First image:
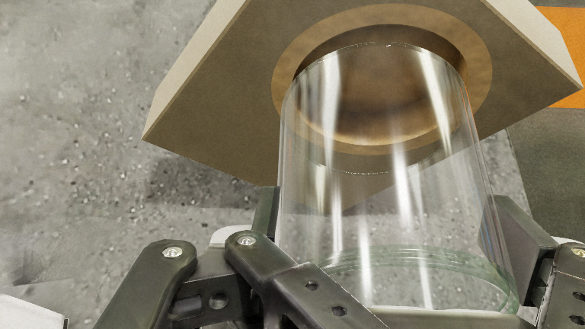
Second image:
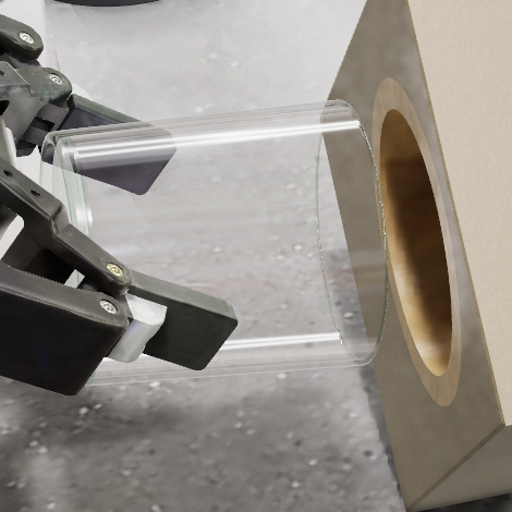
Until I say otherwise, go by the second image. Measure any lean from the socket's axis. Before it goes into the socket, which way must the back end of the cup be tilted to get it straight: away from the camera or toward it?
The back end must be tilted 4° away from the camera.
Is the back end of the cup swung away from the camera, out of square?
No
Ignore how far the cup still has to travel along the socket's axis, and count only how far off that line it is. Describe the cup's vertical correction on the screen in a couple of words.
Move it down
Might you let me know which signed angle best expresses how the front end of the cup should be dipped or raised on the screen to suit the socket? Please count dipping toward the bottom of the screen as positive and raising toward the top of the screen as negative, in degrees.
-4°
